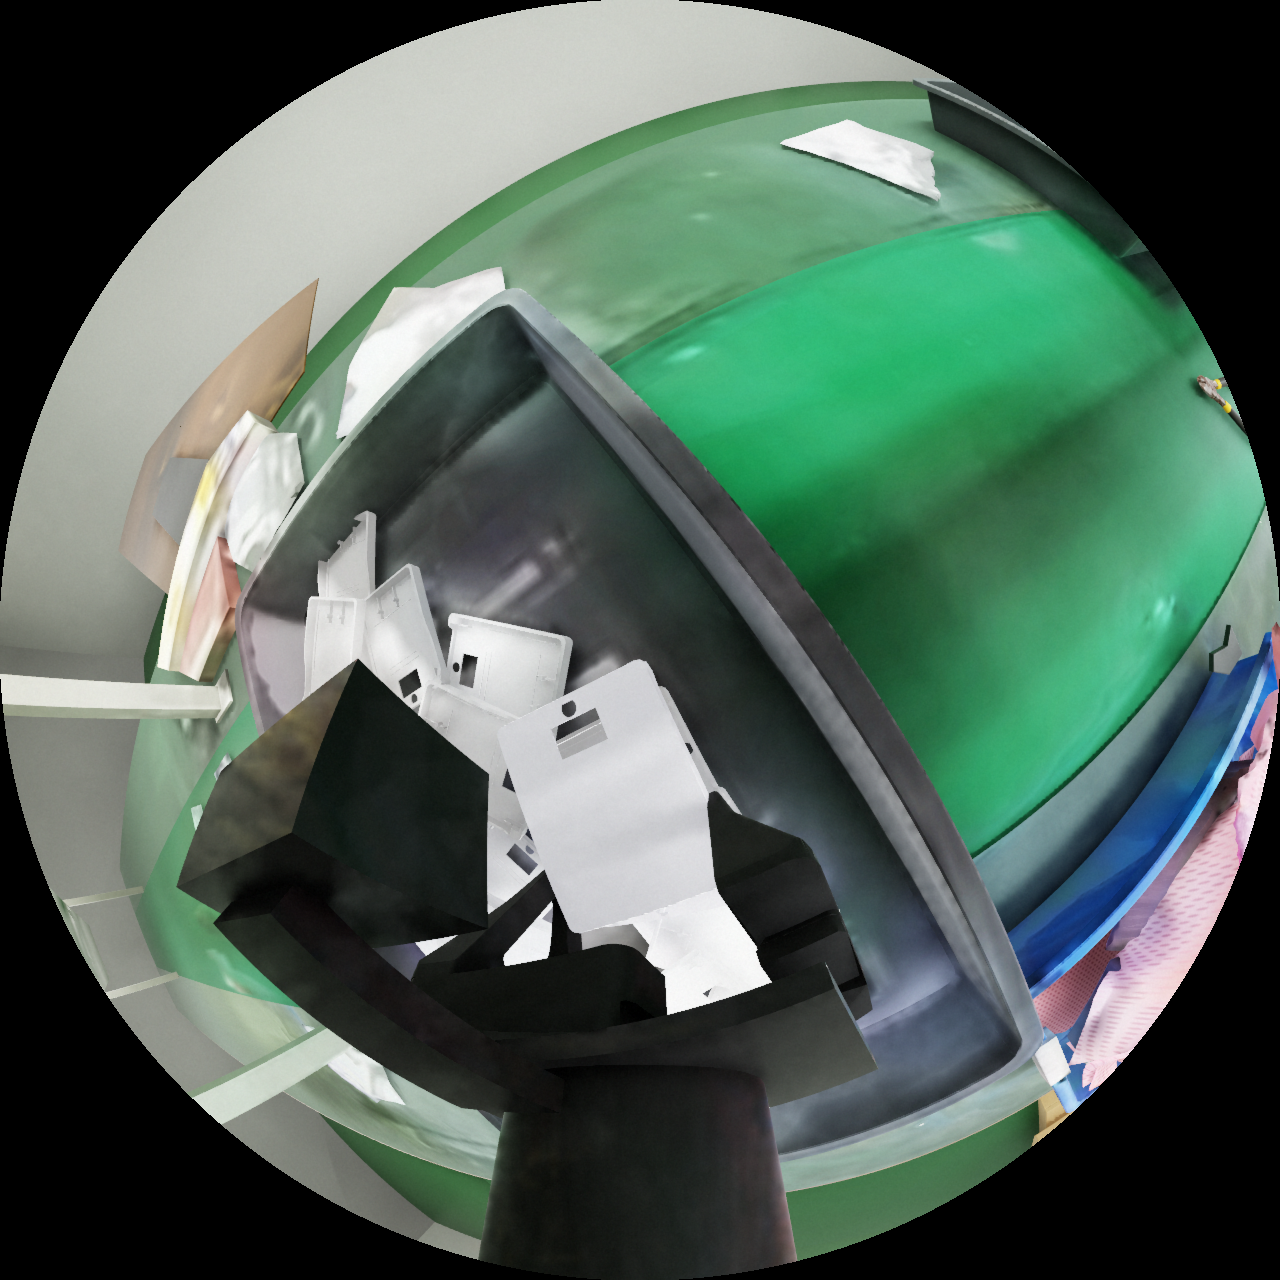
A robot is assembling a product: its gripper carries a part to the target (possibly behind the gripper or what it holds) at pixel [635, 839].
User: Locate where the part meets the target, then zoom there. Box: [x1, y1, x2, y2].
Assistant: [430, 520, 1000, 1090]
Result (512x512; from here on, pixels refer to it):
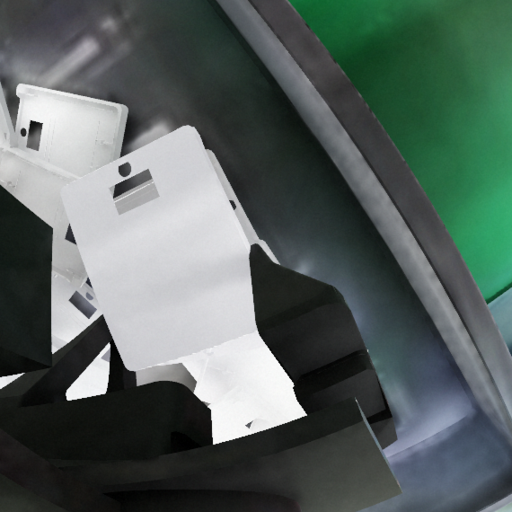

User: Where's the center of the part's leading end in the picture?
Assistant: (165, 252)

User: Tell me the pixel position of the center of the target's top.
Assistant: (184, 287)

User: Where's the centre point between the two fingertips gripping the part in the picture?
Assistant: (186, 288)

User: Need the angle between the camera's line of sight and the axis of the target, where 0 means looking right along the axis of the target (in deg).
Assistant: 27

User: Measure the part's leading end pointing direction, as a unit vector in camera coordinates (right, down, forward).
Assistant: [0.26, 0.28, 0.92]

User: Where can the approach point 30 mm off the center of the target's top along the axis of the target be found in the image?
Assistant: (164, 309)

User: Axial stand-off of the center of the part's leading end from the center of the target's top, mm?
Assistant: 30.5 mm

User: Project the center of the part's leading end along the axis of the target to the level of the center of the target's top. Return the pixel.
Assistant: (186, 236)

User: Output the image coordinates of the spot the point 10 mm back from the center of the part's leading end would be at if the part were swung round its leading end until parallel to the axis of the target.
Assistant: (157, 258)

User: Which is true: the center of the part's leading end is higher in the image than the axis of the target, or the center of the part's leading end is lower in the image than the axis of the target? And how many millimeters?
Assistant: 27.4 mm higher

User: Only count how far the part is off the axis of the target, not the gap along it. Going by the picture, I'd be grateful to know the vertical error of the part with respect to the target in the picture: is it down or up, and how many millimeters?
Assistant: Up, 27.4 mm

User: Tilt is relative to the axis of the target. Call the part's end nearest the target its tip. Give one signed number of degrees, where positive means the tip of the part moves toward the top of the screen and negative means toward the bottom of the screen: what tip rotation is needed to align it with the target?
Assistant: 12

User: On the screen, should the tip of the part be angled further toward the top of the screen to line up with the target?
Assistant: Yes

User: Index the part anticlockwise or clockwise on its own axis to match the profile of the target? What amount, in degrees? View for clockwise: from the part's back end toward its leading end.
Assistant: 7° clockwise

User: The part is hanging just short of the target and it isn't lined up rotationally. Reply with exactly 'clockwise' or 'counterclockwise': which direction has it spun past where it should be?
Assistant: counterclockwise

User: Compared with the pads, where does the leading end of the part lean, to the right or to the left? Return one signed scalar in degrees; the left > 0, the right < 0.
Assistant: 0
